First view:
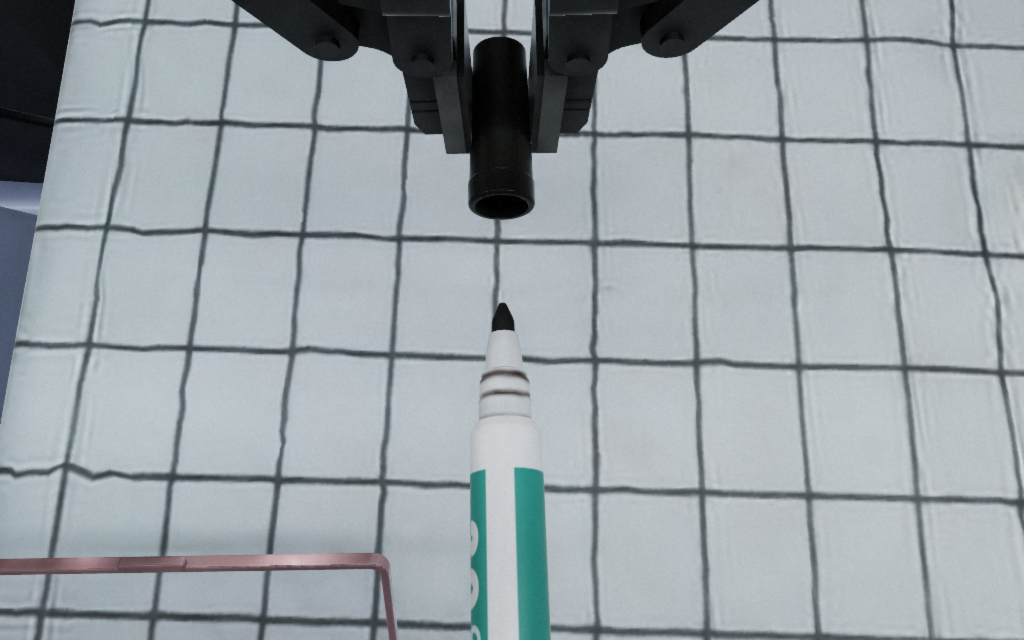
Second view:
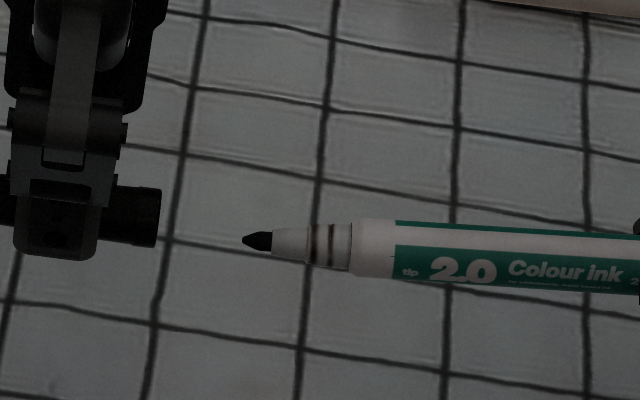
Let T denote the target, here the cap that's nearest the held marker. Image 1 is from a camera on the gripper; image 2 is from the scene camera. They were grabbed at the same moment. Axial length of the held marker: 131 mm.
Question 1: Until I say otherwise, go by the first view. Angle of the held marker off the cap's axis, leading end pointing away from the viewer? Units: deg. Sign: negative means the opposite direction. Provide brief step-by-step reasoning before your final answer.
If it were straight, the held marker would be seen about 71° from end-on
It's seen about 67° from end-on
Its tail end leans 71 - 67 = 4° toward the viewer, so its leading end points away from the viewer
So: 4
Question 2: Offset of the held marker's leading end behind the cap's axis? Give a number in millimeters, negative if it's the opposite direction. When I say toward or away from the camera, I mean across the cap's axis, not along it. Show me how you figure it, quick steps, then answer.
The first view: leading end at [502, 303], cap at [501, 207]
The second view: leading end at [242, 239], cap at [158, 218]
Let g be the gap along the axis, d the offset away from the first view's camera, and s the offset to the right in the first view
s ≈ -0.1 mm
In the first view it looks 22.6 mm out along the axis: 0.9 g + 0.43 d = 22.6
In the second view it looks 2.9 mm across the axis (down is positive): 0.7 d - 0.72 s = 2.9
Solving: g = 23.2 mm, d = 4.0 mm
So: 4.0
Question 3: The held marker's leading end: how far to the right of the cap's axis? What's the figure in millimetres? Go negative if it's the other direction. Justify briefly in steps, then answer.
Leading end at [502, 303], cap at [501, 207]
Gap along the axis ≈ 23.1 mm
Pushed straight in, it lands at [501, 214]
Its miss has a component of 0.4 px to the left
Scale that way ≈ 4.12 px/mm
Offset = 0.4 / 4.12 = 0.1 mm
So: -0.1
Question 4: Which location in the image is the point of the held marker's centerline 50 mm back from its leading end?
[507, 517]
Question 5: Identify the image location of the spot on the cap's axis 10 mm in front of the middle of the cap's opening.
[502, 245]
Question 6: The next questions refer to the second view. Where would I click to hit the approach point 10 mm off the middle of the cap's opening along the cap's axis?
[195, 223]
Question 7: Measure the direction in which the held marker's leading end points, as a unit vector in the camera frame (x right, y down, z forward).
[-1.00, -0.07, -0.05]
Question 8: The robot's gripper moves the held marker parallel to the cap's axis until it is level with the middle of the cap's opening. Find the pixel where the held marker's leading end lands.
[156, 229]
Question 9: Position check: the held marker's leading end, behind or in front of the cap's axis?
Behind
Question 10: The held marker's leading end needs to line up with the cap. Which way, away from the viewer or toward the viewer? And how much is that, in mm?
Toward, 2.8 mm
